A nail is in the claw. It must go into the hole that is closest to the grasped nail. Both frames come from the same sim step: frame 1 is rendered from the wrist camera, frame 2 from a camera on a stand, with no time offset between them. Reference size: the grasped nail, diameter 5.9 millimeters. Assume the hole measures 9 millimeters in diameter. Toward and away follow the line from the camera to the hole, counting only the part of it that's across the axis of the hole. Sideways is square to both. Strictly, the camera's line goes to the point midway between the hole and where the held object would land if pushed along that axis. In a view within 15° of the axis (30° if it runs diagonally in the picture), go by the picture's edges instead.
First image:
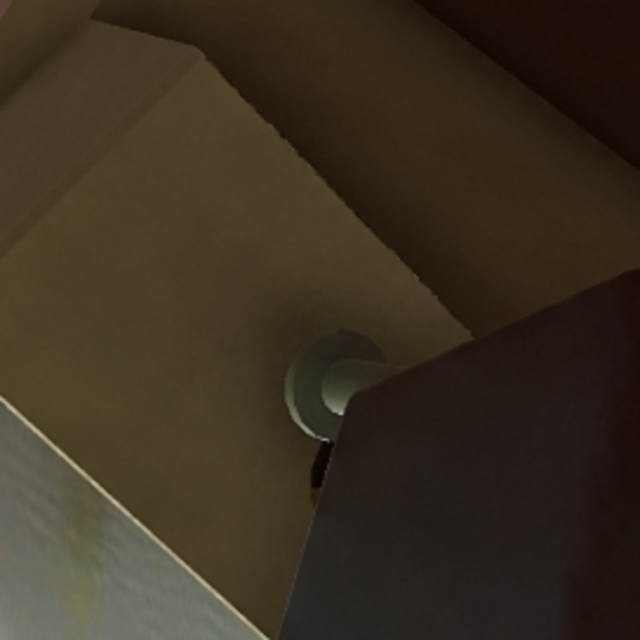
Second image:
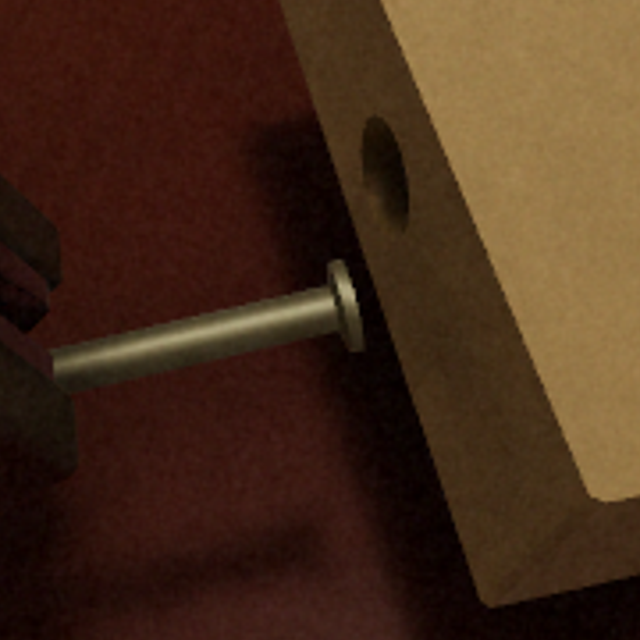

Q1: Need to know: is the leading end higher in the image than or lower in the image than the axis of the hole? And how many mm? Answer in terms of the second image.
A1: lower, 8.2 mm
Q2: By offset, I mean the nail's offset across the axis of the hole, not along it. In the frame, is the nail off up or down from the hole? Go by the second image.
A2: down
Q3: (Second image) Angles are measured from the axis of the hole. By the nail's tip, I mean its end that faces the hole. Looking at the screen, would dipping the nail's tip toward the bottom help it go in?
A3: Yes
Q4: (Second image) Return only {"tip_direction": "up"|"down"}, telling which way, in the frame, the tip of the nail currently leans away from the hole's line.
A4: {"tip_direction": "up"}
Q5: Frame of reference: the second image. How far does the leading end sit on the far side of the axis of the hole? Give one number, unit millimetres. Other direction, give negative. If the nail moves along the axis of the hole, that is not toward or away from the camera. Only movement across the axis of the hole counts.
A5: -2.5
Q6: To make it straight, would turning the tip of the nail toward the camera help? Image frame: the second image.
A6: No
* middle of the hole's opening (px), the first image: x=385, y=476
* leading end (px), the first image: x=334, y=384
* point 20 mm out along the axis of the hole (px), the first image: x=533, y=587
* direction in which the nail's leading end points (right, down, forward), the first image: [-0.54, 0.07, 0.84]
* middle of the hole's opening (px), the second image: x=383, y=176
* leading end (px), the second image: x=351, y=303
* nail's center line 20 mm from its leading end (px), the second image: x=68, y=369
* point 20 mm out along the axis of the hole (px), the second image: x=120, y=212
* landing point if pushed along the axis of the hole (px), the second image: x=419, y=293
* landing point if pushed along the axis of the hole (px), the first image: x=304, y=364
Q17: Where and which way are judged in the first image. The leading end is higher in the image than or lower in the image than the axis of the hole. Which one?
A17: higher
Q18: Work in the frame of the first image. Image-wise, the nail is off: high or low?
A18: High
